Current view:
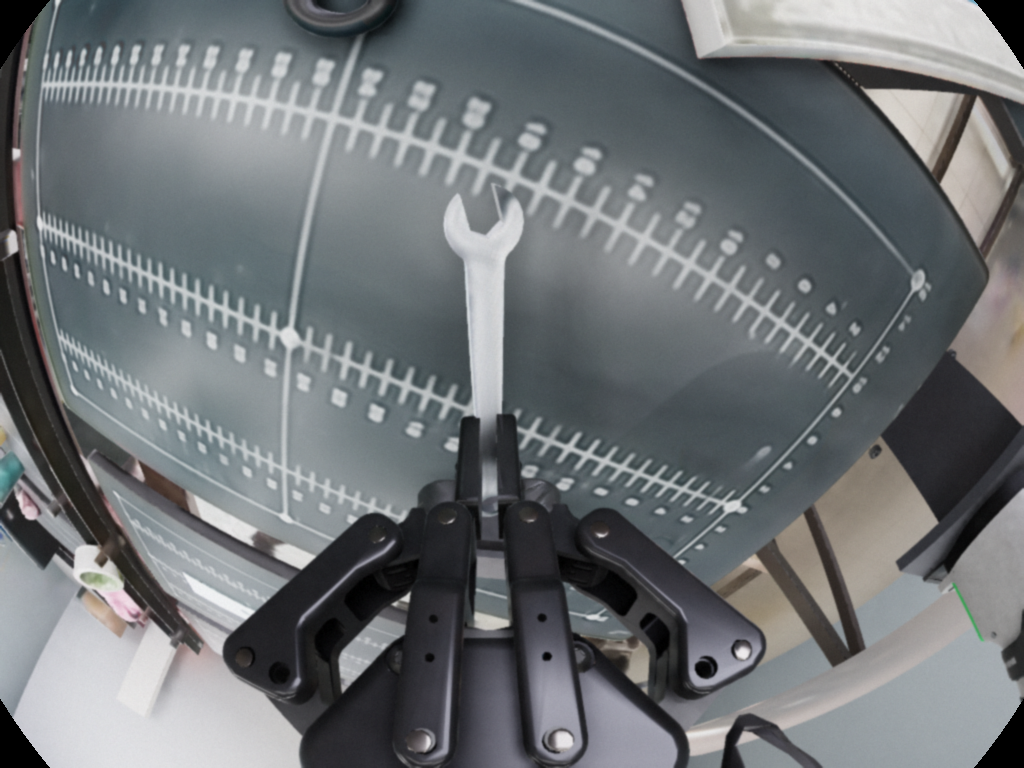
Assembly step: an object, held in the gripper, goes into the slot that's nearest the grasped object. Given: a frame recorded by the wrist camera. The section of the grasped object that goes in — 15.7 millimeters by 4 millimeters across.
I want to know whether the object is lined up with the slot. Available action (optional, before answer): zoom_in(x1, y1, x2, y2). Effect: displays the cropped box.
zoom_in(400, 370, 600, 570)
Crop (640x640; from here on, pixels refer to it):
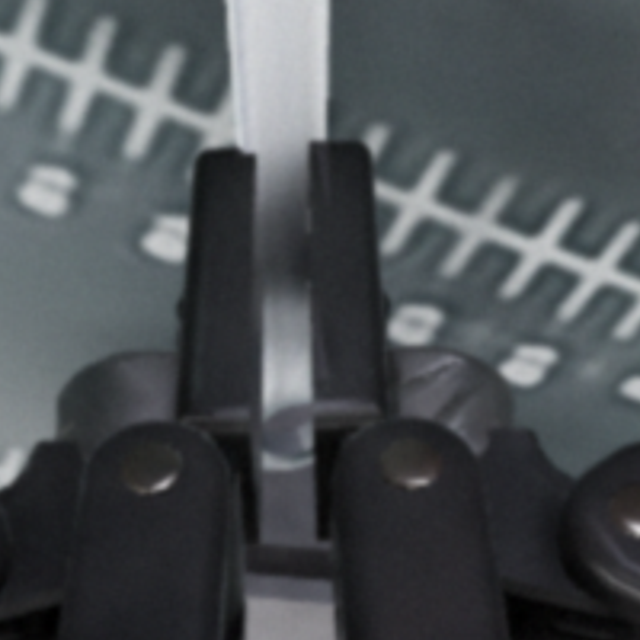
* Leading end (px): (290, 456)
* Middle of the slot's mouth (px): (290, 561)
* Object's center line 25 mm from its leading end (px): (286, 332)
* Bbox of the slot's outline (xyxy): [228, 541, 351, 582]
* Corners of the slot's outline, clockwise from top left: (234, 541), (351, 551), (347, 582), (228, 571)
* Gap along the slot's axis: 22 mm
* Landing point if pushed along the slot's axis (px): (296, 547)
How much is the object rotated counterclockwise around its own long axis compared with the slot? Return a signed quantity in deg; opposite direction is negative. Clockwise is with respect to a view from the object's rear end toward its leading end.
21.3
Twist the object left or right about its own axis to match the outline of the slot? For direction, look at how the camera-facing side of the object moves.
Left
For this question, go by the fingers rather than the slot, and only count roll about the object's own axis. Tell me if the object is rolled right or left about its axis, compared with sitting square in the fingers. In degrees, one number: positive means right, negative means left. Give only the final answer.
13.9
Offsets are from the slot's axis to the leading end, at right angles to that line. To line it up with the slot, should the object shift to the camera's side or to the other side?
the camera's side
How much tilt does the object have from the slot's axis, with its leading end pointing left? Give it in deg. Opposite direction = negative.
0.6
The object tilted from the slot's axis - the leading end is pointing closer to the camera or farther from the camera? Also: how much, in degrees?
1.3 degrees farther
